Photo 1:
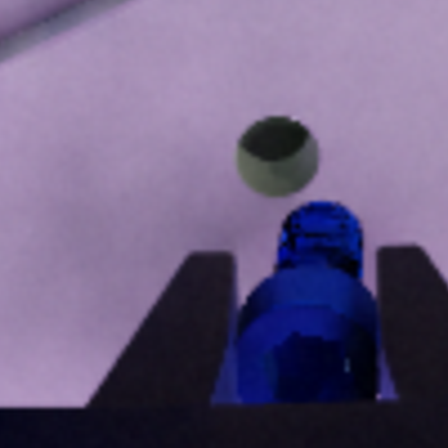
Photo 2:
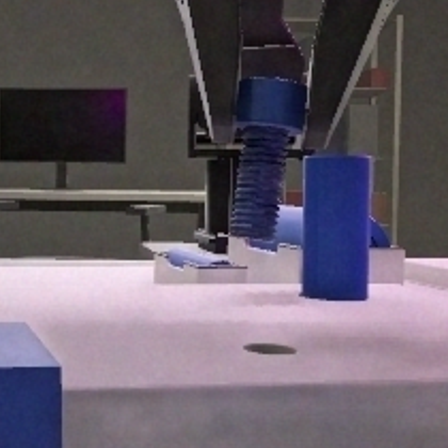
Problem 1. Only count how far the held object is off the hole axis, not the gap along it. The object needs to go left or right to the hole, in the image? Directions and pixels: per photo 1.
Left
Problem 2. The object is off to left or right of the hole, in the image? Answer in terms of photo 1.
Right
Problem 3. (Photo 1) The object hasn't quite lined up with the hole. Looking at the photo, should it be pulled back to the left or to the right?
It should be pulled back to the left.
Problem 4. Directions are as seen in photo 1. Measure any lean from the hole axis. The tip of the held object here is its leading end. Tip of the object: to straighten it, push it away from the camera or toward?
Away
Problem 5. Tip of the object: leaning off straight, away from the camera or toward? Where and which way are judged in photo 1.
Toward
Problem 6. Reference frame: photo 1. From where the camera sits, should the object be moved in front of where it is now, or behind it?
in front
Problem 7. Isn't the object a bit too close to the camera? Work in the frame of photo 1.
No
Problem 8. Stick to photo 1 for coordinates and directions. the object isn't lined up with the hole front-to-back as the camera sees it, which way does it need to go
forward, toward the camera
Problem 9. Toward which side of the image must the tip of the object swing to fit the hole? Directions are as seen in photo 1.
Left
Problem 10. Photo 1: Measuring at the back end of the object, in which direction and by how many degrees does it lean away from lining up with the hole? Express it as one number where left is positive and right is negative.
+8°
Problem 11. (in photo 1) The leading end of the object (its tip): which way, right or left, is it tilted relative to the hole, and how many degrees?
Right, 8°
